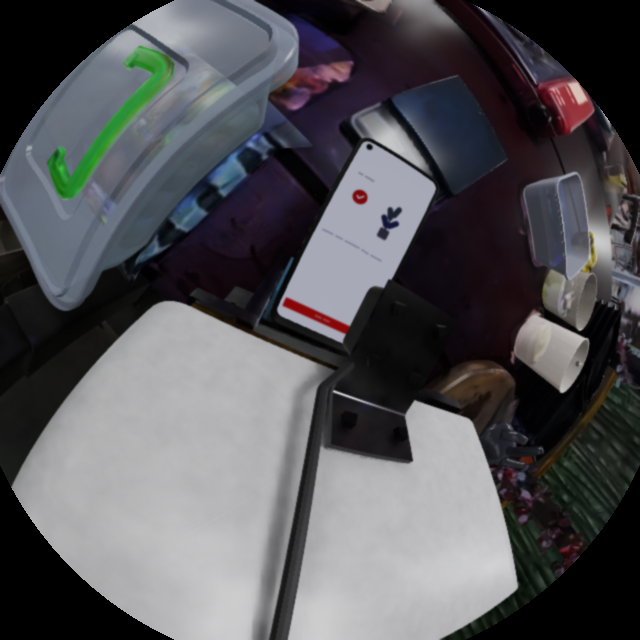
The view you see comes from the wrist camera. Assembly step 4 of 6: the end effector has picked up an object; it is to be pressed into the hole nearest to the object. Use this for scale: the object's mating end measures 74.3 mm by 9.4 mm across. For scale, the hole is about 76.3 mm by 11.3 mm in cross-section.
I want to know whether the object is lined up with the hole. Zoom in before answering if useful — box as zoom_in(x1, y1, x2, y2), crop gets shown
zoom_in(160, 120, 460, 420)
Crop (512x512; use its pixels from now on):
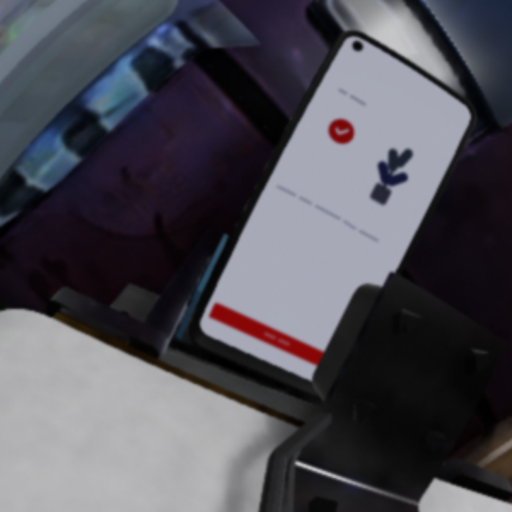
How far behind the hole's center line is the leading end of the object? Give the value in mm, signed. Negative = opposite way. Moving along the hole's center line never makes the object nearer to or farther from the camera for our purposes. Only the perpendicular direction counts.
-5.3
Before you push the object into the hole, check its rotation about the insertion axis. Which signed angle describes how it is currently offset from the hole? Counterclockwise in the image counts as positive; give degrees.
-4°
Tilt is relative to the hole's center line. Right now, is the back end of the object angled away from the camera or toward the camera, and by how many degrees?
Away from the camera, 2 degrees
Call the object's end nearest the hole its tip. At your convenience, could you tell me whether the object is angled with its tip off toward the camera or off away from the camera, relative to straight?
Toward
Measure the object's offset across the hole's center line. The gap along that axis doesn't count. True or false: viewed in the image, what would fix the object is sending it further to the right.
False
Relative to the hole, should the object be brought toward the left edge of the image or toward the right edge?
It should be brought toward the left edge.
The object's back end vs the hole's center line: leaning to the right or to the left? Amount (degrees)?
right, 1 degree
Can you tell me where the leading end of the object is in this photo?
(258, 371)
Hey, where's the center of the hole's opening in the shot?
(214, 359)
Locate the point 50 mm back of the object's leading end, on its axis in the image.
(308, 273)
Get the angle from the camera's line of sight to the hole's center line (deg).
69 degrees
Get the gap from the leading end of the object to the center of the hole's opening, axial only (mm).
5.7 mm
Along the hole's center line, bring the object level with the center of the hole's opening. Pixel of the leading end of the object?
(252, 382)
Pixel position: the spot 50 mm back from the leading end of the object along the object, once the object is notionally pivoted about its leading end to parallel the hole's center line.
(307, 273)
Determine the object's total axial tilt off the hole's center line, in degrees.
2 degrees
